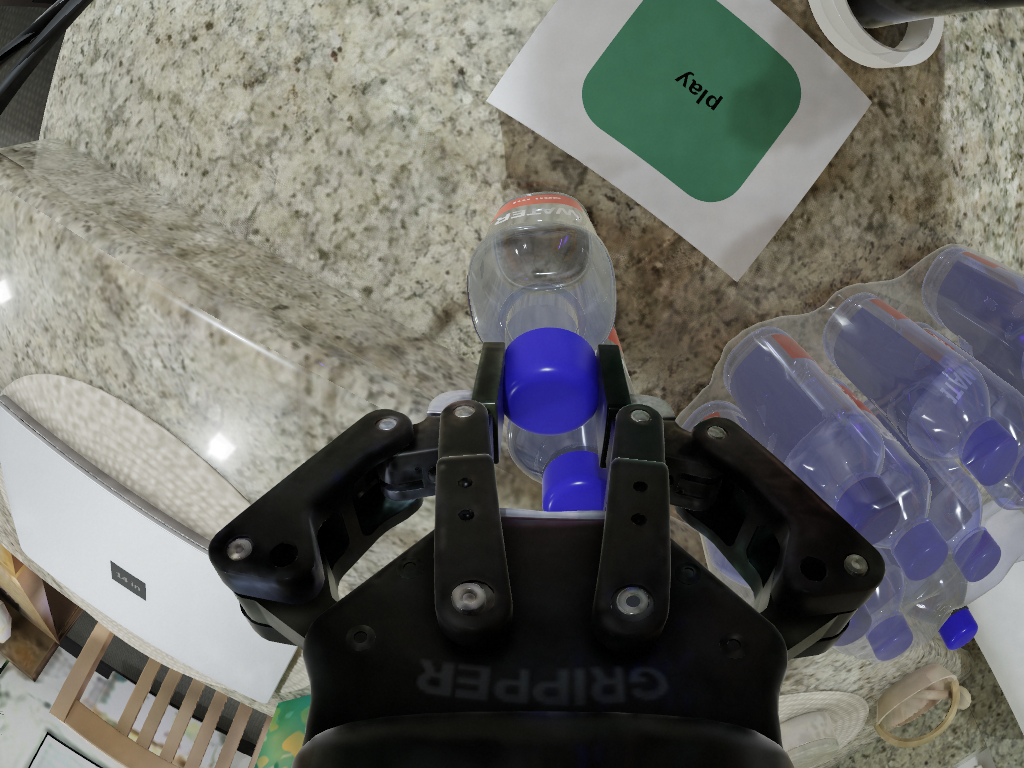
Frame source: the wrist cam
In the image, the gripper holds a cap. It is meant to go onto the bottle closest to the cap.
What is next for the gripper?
Tilt the cap's back end 15.5° closer to the camera, pivoting on its leading end. Move the cap 2.6 mm left and 5.9 mm closer to the camera. Then slide it straight on.
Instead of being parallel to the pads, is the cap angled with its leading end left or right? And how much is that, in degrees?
left, 0.2°
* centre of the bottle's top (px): [541, 340]
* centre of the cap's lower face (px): [549, 364]
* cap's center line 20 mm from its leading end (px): [549, 408]
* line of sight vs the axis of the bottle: 23.0°
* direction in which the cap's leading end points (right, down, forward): [0.05, -0.69, 0.73]
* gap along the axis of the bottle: 6.5 mm
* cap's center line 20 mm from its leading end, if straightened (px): [550, 393]
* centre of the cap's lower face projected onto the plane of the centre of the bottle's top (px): [549, 356]
